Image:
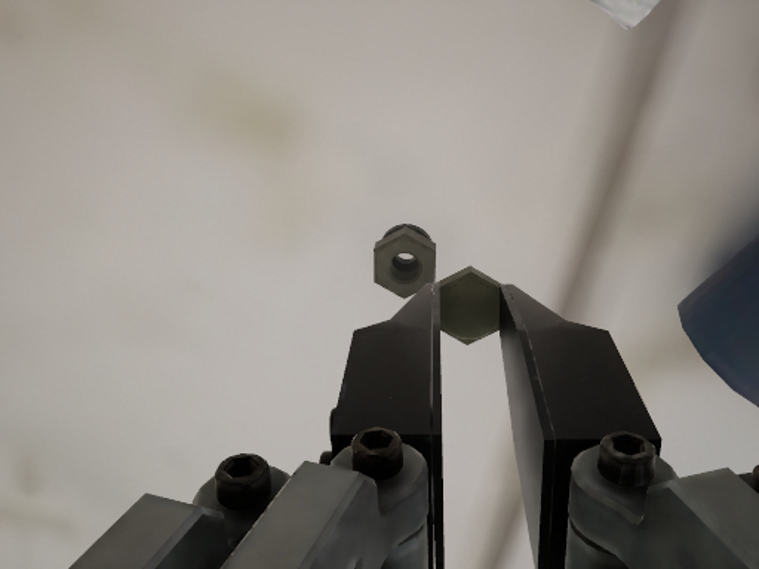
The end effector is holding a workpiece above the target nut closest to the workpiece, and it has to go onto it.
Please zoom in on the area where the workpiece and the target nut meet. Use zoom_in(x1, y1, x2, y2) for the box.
zoom_in(320, 160, 610, 450)
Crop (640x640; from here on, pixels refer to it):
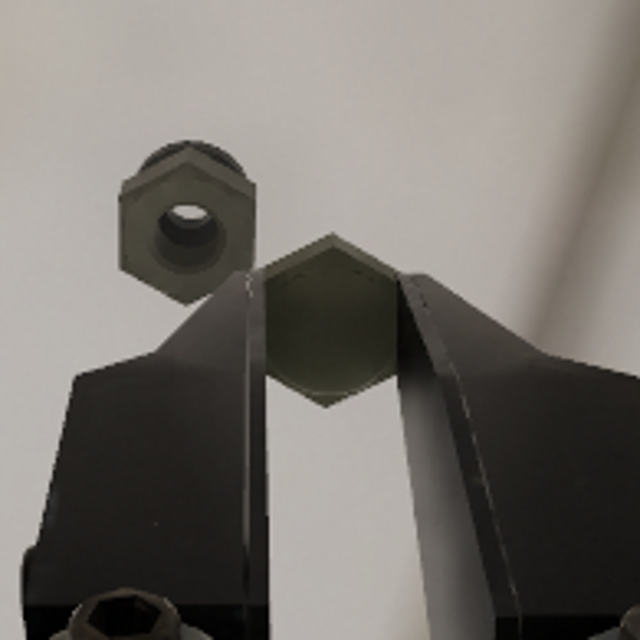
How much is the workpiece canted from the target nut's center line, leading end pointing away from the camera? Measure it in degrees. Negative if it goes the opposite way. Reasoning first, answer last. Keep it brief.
If it were straight, the workpiece would be seen about 24° from end-on
It's seen about 23° from end-on
Its rear end leans 24 - 23 = 1° towards the camera, so its leading end points away from the camera
So: 1
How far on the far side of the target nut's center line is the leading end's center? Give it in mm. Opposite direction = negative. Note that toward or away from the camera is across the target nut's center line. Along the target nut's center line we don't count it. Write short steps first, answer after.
Leading end at [327, 310], target nut at [186, 237]
Gap along the axis ≈ 24.5 mm
Pushed straight on, it lands at [322, 212]
Its miss has a component of 32.6 px towards the camera
Scale that way ≈ 9.18 px/mm
Offset = 32.6 / 9.18 = 3.6 mm
So: -3.6
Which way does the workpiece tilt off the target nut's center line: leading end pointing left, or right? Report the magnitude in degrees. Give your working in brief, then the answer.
Leading end at [327, 310]
10 mm back along its center line: [333, 358]
If it were straight, that would be at [330, 360]
The difference has a component of 3.0 px right
At about 12.47 px/mm, that's 3.0 / 12.47 = 0.2 mm
Its rear end leans asin(0.2 / 10) = 1° that way, so its leading end points left
So: 1° left
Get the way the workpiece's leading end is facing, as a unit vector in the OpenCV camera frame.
[0.07, -0.36, 0.93]
